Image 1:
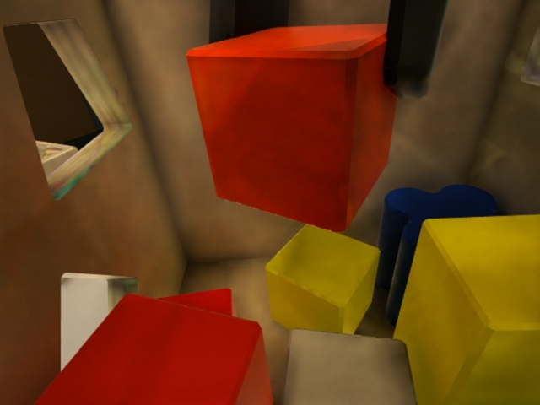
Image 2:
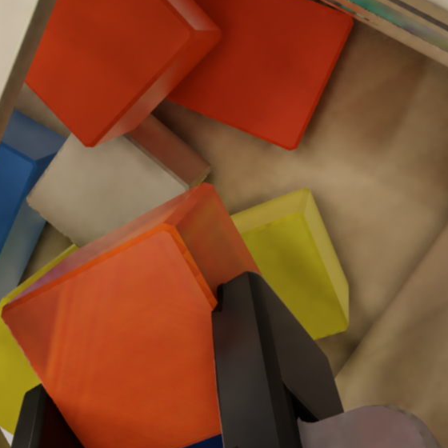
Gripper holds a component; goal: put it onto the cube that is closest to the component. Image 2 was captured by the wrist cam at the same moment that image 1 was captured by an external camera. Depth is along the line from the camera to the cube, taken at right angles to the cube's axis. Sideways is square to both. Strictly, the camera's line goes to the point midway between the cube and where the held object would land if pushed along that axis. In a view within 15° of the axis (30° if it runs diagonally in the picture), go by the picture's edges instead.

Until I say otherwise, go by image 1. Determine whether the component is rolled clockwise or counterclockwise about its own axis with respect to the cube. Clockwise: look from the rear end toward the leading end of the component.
counterclockwise
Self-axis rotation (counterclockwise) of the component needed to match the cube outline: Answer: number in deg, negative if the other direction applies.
-6
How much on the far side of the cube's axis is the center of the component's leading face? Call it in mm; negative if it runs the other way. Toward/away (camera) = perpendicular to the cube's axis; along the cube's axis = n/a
-16.8
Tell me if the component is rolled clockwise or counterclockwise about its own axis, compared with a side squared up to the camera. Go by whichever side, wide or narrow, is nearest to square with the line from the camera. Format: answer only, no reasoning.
clockwise
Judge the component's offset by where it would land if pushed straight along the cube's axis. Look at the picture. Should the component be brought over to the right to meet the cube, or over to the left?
right
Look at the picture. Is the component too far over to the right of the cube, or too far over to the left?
left
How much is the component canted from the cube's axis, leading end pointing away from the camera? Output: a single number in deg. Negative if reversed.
0
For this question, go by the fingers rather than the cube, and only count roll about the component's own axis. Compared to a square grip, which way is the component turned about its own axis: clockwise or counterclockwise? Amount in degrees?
clockwise, 4°
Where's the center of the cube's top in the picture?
(323, 257)
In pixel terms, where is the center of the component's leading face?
(304, 180)
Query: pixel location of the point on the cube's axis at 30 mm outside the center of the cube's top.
(325, 179)
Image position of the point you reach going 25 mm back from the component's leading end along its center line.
(301, 57)
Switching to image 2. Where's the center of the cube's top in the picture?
(264, 292)
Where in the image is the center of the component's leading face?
(178, 290)
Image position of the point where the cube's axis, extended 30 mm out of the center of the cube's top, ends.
(246, 348)
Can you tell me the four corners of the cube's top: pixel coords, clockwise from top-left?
(180, 256), (302, 210), (351, 330), (230, 367)
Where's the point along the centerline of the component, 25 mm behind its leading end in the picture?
(137, 351)
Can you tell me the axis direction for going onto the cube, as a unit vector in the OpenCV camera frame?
[0.27, -0.30, 0.92]
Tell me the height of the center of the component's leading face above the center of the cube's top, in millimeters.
39.6 mm
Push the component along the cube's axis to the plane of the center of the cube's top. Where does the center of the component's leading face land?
(217, 230)
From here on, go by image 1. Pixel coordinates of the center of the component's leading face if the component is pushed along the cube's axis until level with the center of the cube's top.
(306, 297)
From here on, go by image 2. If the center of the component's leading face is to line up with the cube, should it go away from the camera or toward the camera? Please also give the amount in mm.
away, 8.8 mm
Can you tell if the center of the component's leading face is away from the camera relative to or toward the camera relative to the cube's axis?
toward
